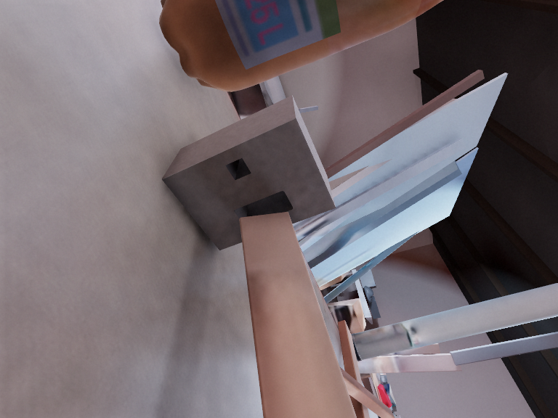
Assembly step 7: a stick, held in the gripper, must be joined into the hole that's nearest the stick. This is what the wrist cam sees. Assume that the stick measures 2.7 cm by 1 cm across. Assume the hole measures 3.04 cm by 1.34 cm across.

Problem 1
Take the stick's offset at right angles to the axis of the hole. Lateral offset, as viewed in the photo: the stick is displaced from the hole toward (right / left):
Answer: Right

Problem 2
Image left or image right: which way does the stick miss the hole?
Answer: Image right

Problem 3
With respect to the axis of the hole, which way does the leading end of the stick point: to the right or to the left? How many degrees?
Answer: Left, 10°

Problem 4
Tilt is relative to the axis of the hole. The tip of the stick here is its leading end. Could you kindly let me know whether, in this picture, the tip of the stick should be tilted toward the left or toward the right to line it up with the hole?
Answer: The tip should be tilted toward the right.

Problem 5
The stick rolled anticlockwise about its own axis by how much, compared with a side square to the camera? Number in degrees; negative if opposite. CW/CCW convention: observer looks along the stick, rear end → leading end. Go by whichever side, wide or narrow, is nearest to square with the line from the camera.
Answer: -7

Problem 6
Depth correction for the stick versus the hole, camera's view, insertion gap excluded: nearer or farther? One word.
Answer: nearer

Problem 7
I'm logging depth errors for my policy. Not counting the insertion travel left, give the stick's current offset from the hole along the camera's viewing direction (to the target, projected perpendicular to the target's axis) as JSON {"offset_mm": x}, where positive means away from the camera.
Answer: {"offset_mm": 5.0}

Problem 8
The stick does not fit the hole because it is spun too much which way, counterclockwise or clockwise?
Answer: clockwise

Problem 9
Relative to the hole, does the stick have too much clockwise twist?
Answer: Yes.
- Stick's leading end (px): (264, 221)
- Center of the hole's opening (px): (263, 209)
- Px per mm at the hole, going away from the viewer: 1.5
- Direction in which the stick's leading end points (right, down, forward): [-0.18, -0.60, 0.78]
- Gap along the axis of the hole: 4.3 mm
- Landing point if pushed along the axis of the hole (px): (264, 216)
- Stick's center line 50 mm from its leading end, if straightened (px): (260, 297)
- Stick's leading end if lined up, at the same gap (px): (263, 214)
